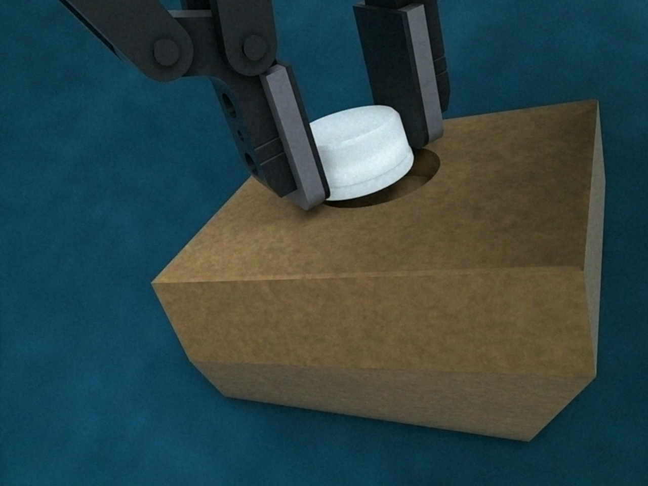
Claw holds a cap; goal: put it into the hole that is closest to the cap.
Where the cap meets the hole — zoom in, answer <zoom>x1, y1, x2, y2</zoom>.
<zoom>190, 10, 490, 310</zoom>
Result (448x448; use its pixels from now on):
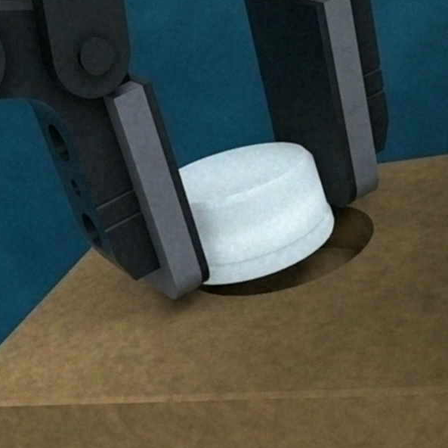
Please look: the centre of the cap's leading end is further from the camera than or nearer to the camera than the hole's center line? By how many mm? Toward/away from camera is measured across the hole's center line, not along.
0.2 mm further
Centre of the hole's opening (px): (278, 247)
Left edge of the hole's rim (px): (186, 273)
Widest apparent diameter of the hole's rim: 193 px
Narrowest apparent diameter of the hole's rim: 78 px
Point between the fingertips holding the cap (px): (244, 199)
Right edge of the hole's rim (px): (372, 220)
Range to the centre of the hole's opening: 18.4 cm
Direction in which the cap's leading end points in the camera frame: [0.30, 0.83, 0.47]
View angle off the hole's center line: 66.3°
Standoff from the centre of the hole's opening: 1.5 mm
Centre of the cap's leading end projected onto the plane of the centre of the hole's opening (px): (255, 253)
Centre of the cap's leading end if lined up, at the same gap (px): (276, 239)
